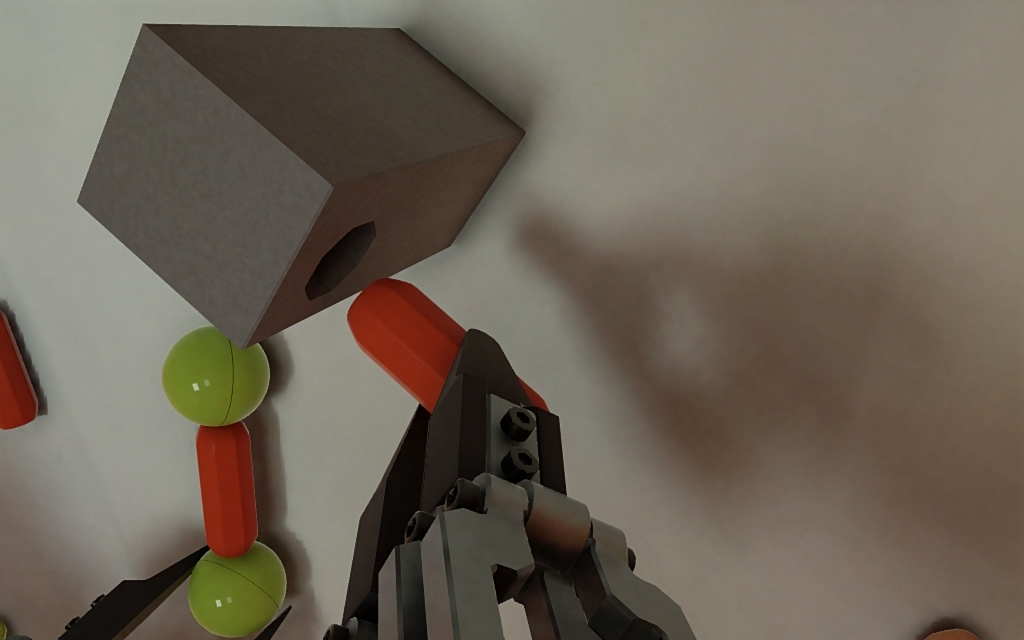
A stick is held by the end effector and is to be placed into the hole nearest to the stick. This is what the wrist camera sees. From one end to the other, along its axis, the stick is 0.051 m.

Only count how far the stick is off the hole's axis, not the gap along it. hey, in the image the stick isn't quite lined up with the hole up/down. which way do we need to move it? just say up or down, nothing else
up

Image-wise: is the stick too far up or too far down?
Too far down

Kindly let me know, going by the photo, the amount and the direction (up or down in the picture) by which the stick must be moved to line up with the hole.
Up, 2.7 mm

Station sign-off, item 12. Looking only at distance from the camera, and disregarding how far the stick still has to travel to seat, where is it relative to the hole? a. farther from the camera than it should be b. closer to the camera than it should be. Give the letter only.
a

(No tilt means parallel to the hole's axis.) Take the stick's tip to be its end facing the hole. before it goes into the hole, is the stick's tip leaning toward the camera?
no

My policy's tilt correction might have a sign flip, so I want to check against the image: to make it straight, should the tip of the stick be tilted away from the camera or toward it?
The tip should be tilted toward the camera.

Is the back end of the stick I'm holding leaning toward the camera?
Yes.
